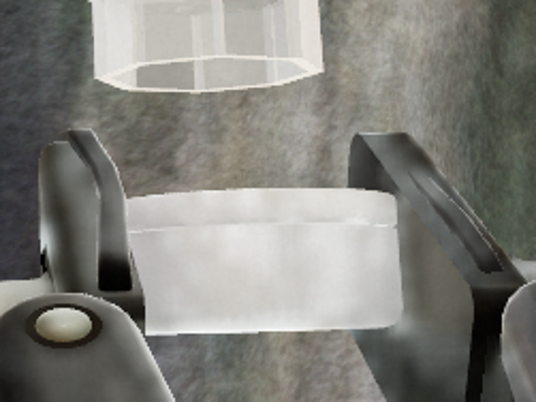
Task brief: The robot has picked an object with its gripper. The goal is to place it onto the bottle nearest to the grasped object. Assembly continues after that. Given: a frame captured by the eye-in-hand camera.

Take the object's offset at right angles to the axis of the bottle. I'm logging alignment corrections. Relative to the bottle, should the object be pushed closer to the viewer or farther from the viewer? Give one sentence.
It should be pushed farther from the viewer.

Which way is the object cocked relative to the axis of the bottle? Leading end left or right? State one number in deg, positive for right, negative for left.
1

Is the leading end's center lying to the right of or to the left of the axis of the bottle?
Right
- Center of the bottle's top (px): [210, 75]
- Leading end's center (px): [246, 202]
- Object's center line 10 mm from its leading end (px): [252, 307]
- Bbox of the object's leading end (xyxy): [101, 187, 394, 214]
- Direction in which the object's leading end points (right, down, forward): [-0.03, -0.96, 0.27]
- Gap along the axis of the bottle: 13 mm
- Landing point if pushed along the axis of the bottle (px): [238, 67]
